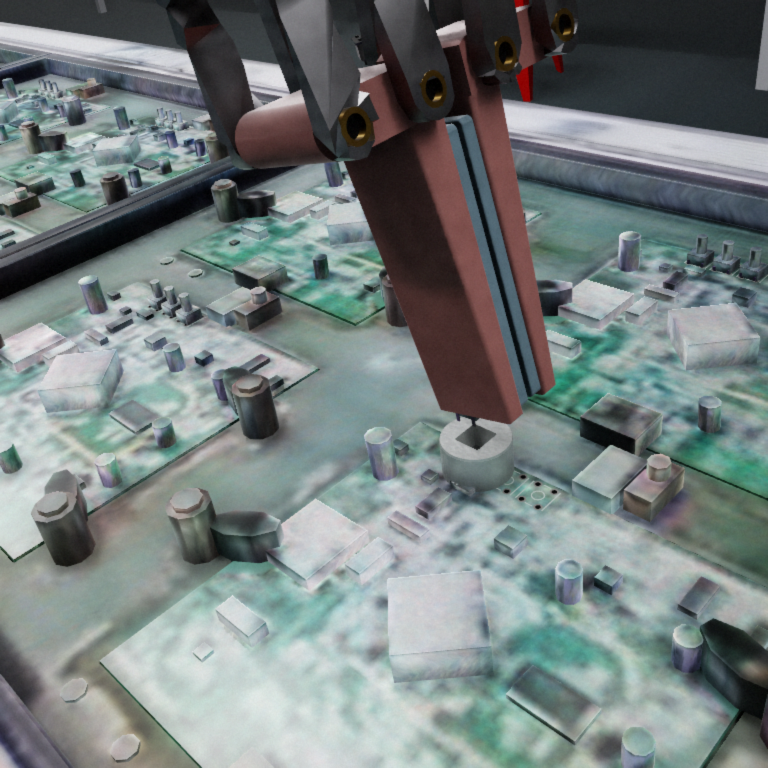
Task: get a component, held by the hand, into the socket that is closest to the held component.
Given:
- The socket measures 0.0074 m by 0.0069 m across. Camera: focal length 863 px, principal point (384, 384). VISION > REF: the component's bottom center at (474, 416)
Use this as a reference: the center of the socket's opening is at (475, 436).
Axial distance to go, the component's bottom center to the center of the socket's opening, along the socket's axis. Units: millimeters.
5.9 mm
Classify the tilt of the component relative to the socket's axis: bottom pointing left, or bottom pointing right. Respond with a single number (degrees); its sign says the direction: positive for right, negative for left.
5
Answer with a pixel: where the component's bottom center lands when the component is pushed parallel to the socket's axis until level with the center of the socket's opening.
(476, 436)
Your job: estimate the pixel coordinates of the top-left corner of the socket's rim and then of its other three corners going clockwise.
(454, 439), (474, 423), (497, 433), (477, 450)
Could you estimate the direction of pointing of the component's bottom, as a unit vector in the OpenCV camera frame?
[0.20, 0.83, 0.52]
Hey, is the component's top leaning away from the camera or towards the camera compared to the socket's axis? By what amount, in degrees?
2° away
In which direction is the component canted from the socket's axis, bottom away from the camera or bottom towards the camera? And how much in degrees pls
2° towards
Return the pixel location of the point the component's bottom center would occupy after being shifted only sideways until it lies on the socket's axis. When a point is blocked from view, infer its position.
(474, 416)
